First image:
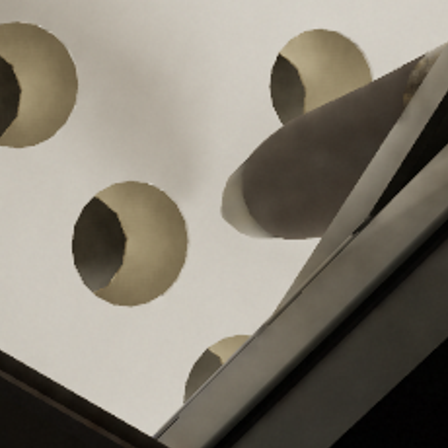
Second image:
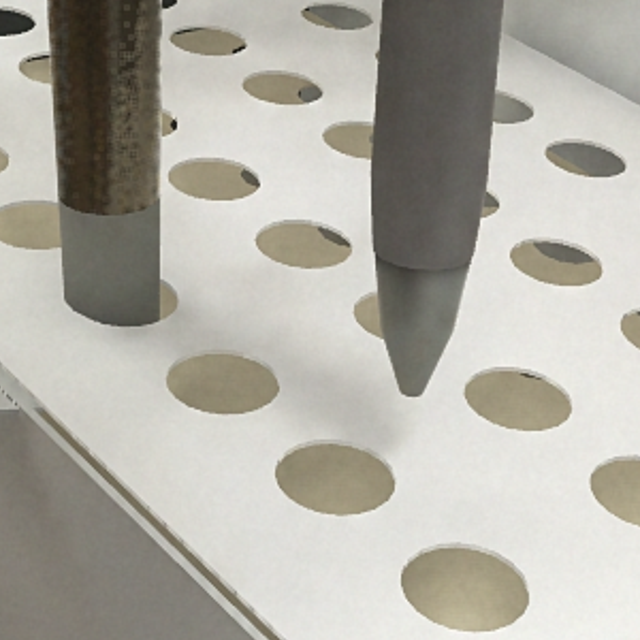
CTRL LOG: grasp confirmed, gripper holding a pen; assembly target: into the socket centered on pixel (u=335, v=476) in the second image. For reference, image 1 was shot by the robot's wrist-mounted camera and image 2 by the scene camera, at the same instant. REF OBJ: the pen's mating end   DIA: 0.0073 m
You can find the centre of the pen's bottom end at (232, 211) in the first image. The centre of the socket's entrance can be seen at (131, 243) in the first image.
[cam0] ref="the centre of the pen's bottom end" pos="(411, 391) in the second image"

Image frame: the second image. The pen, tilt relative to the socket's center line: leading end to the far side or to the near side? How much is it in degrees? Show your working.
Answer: If it were straight, the pen would be seen about 56° from end-on
It's seen about 62° from end-on
Its back end leans 62 - 56 = 6° to the far side, so its leading end points to the near side
Final answer: Near side, 6°
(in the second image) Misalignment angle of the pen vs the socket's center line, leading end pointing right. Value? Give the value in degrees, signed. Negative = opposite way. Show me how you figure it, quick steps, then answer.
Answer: Leading end at (411, 391)
30 mm back along its center line: (435, 94)
If it were straight, that would be at (457, 110)
The difference has a component of 23.5 px left
At about 11.32 px/mm, that's 23.5 / 11.32 = 2.1 mm
Its back end leans asin(2.1 / 30) = 4° that way, so its leading end points right
Final answer: 4
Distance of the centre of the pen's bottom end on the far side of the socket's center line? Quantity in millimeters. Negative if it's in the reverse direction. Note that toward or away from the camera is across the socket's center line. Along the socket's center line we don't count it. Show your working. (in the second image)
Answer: The second image: leading end at (411, 391), socket at (335, 476)
The first image: leading end at (232, 211), socket at (131, 243)
Let g be the gap along the axis, d the offset away from the second image's camera, and s the offset to the right in the second image
s ≈ 6.1 mm
In the second image it looks 9.1 mm out along the axis: 0.79 g + 0.61 d - 0.02 s = 9.1
In the first image it looks -2.6 mm across the axis (down is positive): -0.99 d + 0.16 s = -2.6
Solving: g = 8.9 mm, d = 3.6 mm
Final answer: 3.6
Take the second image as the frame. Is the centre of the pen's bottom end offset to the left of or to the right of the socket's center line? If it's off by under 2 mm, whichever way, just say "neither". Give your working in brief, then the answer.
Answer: Leading end at (411, 391), socket at (335, 476)
Gap along the axis ≈ 8.8 mm
Pushed straight in, it lands at (399, 463)
Its miss has a component of 61.6 px right
Scale that way ≈ 10.11 px/mm
Offset = 61.6 / 10.11 = 6.1 mm
Final answer: Right
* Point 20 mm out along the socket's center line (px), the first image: (215, 240)
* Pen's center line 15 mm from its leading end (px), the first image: (292, 186)
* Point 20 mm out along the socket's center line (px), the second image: (359, 304)
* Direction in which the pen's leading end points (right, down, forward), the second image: [-0.08, 0.91, 0.41]
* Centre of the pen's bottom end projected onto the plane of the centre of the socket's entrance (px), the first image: (195, 213)
